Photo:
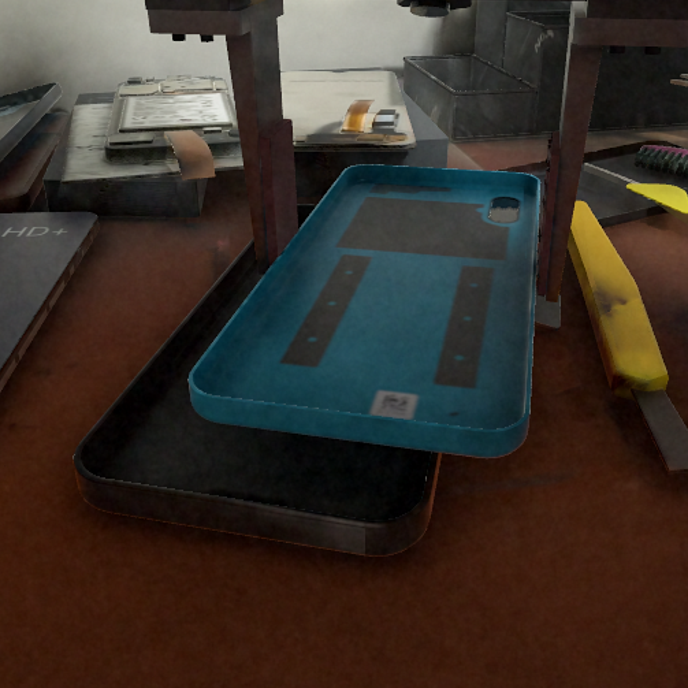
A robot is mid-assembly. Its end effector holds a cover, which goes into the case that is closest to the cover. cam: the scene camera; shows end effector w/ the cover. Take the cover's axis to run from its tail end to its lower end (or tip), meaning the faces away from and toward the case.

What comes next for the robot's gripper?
Move the cover 24.3 mm to the left and 6.9 mm nearer to the camera. Then slide it straight in.

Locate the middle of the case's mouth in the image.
x=328, y=309

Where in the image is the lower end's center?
x=407, y=277

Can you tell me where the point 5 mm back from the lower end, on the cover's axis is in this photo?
x=407, y=262

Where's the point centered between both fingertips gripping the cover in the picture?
x=408, y=268

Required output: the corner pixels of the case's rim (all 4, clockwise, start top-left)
x=285, y=203, x=477, y=218, x=417, y=527, x=61, y=471

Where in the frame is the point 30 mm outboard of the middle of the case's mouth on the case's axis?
x=327, y=218

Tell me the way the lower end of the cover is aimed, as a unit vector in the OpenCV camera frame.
[0.02, 0.91, 0.42]

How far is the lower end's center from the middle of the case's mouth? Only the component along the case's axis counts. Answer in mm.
7.7 mm

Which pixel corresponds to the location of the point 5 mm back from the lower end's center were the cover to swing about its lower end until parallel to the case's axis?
x=408, y=262

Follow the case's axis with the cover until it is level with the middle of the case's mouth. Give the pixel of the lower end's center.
x=407, y=299
